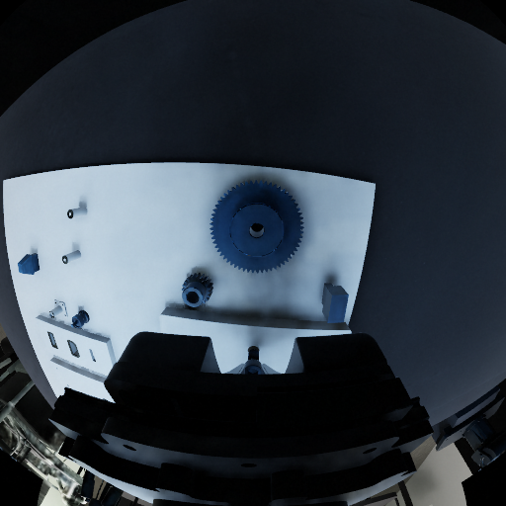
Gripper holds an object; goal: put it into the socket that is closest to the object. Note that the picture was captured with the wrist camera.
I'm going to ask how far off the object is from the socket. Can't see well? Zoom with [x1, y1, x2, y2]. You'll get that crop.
[200, 330, 300, 430]
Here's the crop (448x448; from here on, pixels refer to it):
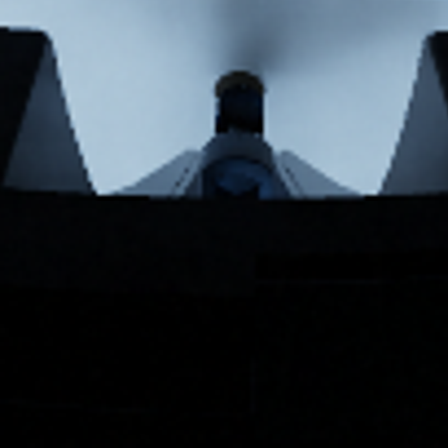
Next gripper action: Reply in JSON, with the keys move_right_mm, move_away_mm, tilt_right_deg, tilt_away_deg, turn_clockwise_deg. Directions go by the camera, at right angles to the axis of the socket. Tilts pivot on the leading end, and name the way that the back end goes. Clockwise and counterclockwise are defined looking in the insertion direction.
{"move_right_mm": -0.2, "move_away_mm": -0.2, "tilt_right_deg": 0, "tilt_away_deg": 10, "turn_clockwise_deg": 0}
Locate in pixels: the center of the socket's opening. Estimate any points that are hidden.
(239, 91)
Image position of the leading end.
(240, 103)
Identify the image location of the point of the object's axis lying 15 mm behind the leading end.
(238, 147)
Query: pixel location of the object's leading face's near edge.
(241, 82)
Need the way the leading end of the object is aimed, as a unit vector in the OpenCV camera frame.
[0.02, -0.08, 1.00]
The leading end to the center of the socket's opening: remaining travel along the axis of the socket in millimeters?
3.0 mm
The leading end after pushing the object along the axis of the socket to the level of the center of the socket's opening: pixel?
(240, 92)
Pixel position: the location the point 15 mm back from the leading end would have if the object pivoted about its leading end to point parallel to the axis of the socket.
(238, 160)
